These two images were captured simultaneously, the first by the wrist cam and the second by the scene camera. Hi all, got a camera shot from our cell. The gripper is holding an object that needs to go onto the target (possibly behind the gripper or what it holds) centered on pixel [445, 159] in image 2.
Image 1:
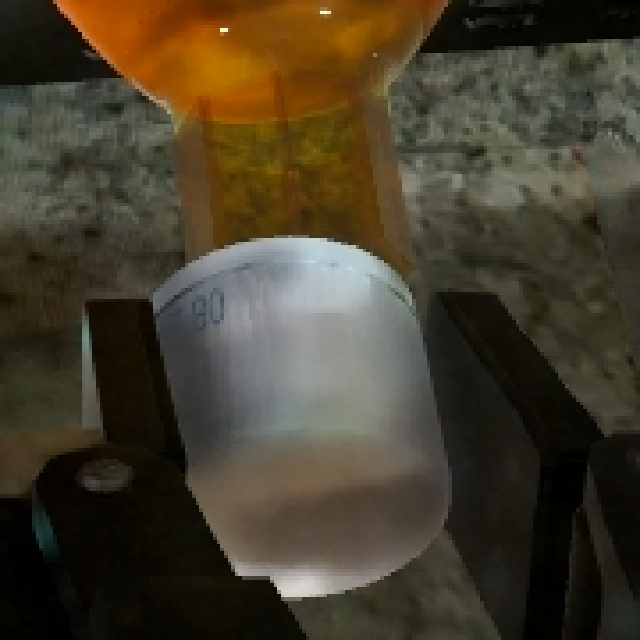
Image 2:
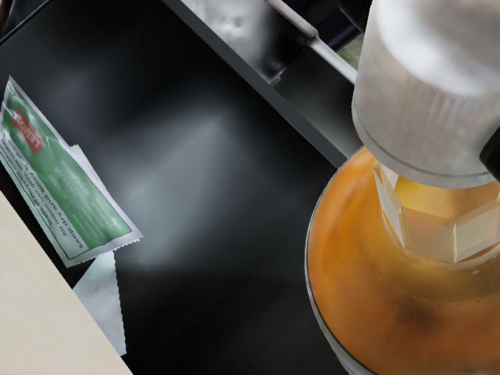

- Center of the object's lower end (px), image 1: (275, 333)
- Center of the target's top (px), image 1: (301, 281)
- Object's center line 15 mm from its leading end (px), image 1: (292, 444)
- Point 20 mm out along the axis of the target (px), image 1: (328, 451)
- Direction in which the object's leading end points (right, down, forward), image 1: [0.02, -0.65, 0.76]
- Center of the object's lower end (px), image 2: (440, 116)
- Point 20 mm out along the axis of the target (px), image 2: (444, 114)
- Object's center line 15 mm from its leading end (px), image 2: (458, 59)
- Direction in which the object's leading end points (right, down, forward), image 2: [-0.06, 0.56, 0.83]
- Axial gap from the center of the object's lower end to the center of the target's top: 0.007 m
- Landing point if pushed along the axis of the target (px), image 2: (441, 132)
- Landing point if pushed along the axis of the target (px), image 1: (266, 273)
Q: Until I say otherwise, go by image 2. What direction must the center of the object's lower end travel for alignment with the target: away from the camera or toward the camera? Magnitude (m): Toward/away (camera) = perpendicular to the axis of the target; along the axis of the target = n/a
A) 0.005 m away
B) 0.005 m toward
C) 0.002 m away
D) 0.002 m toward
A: B
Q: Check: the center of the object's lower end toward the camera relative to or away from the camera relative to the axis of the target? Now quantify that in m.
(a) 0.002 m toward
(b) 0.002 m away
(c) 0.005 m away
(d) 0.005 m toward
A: c
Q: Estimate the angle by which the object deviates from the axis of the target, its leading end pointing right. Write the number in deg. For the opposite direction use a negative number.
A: -13
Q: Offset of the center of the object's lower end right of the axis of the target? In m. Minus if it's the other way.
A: -0.001
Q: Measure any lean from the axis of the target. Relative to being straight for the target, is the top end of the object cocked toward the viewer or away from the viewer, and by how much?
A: Away from the viewer, 14°
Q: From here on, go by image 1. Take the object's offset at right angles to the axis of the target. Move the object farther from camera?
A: Yes
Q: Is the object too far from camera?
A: No
